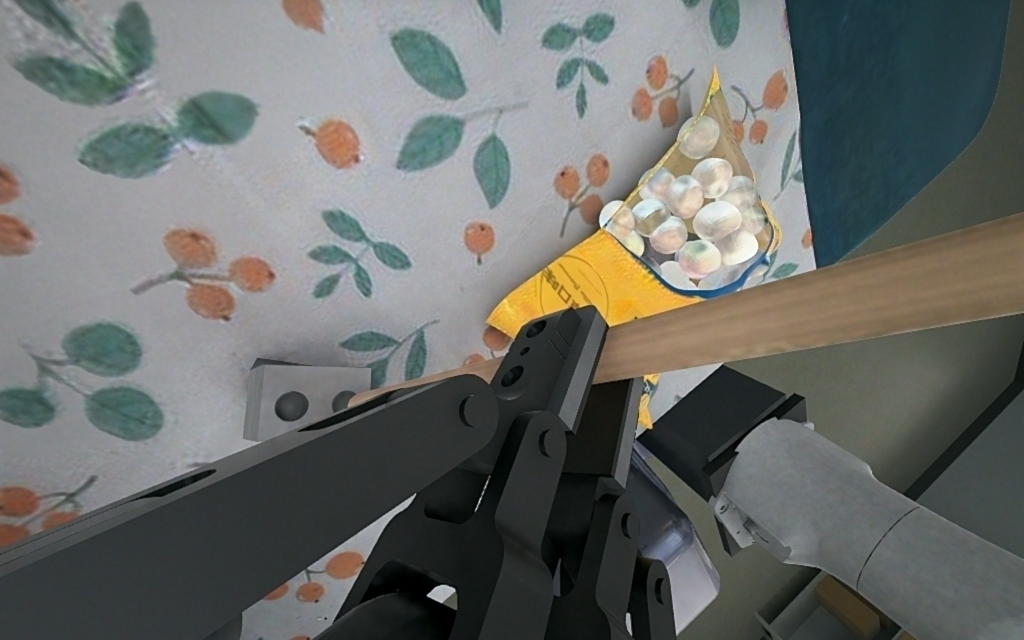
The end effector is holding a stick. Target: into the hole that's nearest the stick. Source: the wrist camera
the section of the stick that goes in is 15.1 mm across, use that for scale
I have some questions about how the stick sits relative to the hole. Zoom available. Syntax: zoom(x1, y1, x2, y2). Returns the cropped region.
zoom(300, 350, 400, 450)
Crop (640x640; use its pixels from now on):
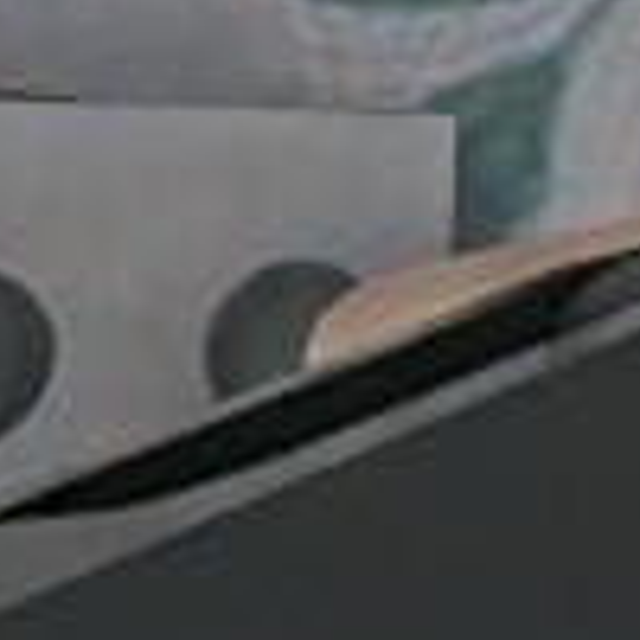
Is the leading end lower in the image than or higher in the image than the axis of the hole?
Lower
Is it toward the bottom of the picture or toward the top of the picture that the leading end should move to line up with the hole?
Up
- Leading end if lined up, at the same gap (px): [366, 341]
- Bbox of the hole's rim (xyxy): [203, 259, 384, 434]
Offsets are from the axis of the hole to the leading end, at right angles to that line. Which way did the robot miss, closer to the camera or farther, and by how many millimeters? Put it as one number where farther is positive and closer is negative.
+2.0 mm
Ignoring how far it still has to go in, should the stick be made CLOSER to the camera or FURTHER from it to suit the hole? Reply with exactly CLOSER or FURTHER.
CLOSER
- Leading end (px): [388, 365]
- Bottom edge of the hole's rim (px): [292, 436]
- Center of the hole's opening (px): [296, 346]
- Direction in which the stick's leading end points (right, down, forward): [-0.72, 0.25, 0.65]
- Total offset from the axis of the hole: 2.9 mm
